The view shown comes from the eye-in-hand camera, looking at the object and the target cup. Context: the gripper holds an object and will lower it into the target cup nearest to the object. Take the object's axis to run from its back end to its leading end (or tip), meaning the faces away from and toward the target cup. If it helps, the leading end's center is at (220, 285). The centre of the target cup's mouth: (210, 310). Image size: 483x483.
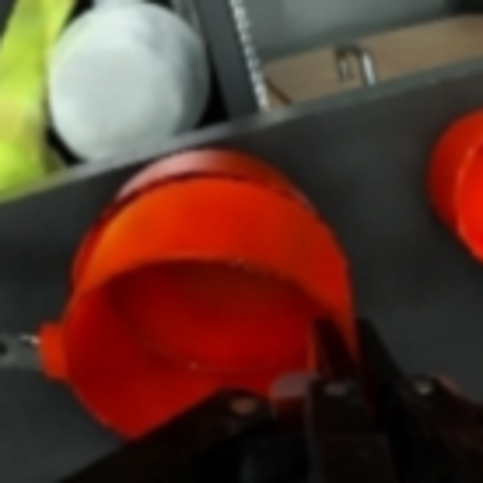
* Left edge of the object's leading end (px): (98, 276)
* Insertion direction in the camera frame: [-0.04, -0.27, 0.96]
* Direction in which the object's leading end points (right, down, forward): [0.08, -0.55, 0.83]
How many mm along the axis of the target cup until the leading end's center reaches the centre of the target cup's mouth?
Unclear at this size: about 10 to 32 mm. A closer look would settle it.
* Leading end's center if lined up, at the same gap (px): (210, 332)
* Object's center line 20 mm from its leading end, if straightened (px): (221, 314)
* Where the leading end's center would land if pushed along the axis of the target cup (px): (219, 265)
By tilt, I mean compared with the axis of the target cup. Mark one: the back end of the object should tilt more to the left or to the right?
right
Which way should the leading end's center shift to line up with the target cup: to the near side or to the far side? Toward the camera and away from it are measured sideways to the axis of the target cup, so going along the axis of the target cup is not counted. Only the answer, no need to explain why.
Far side
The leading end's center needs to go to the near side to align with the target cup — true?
No
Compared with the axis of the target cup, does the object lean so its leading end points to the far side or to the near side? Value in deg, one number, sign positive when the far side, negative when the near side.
-18
